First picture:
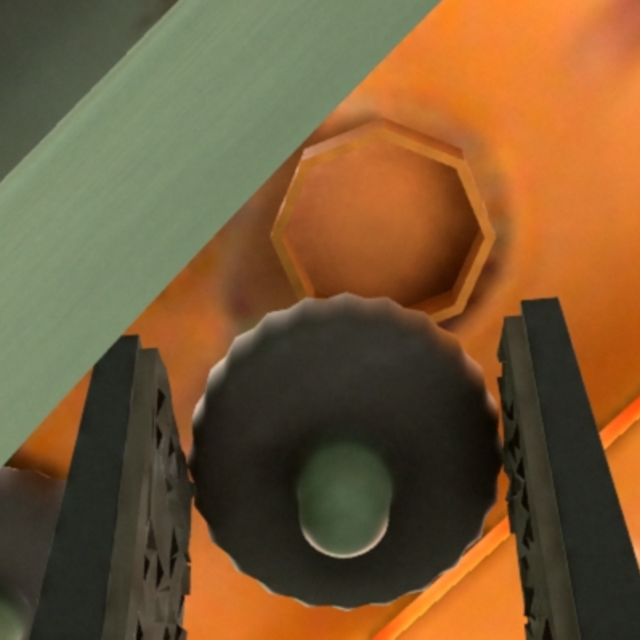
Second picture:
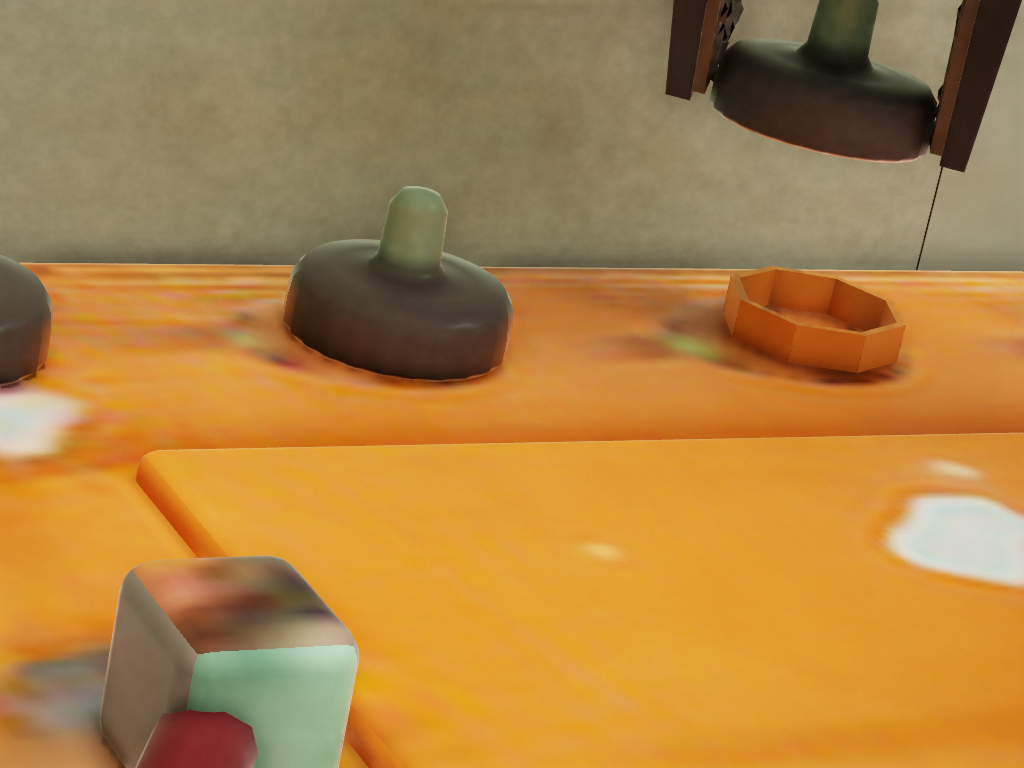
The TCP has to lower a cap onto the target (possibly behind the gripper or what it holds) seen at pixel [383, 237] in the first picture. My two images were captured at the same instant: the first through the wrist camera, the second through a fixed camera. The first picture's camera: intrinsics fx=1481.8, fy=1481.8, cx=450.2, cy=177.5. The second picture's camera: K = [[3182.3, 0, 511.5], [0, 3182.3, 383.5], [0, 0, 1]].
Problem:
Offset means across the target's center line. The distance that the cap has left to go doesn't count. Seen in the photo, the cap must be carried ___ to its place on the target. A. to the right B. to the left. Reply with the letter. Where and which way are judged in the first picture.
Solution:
A

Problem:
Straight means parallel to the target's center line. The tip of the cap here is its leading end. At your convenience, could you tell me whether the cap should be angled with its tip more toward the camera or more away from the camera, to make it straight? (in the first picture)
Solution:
Toward

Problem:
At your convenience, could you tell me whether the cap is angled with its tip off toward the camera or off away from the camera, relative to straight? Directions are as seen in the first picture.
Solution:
Away

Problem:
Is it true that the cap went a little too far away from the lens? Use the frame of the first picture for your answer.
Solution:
Yes
